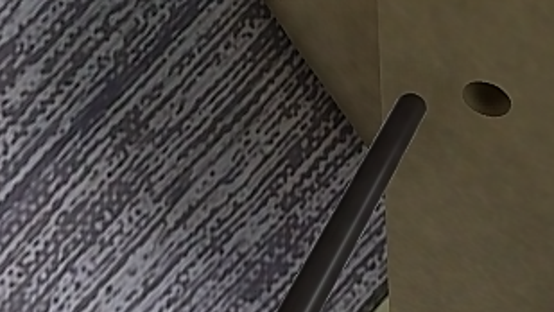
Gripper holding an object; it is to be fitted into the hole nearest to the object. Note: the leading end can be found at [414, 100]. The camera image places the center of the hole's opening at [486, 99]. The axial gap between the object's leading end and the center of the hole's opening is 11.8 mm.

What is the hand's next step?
Move the object 7.6 mm to the right and 11.6 mm away from the viewer. Then guide it straight in.
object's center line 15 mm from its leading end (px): [355, 207]
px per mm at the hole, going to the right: 7.8
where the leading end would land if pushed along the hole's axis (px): [461, 18]
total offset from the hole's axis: 13.9 mm
